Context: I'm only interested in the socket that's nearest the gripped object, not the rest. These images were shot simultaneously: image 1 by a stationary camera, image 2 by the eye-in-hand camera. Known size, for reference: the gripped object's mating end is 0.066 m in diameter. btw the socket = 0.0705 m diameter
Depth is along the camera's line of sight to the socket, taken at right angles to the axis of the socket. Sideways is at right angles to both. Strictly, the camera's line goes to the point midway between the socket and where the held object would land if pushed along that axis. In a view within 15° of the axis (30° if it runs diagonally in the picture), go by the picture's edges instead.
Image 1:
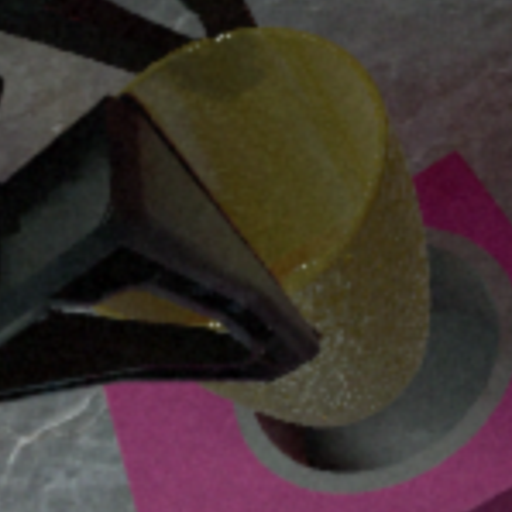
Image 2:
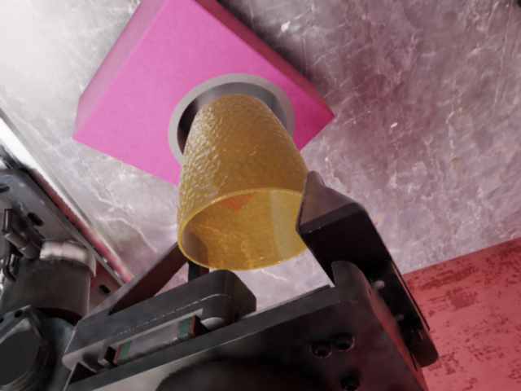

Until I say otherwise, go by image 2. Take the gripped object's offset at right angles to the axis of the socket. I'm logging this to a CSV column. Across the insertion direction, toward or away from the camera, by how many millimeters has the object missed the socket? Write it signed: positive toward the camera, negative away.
7.9

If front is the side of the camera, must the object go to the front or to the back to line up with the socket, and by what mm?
To the back, 7.9 mm.

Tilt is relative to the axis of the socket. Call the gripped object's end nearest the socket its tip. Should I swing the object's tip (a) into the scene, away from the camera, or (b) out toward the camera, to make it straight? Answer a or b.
a

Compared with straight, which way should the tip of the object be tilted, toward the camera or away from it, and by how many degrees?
Away from the camera, 6°

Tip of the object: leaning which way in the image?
Right
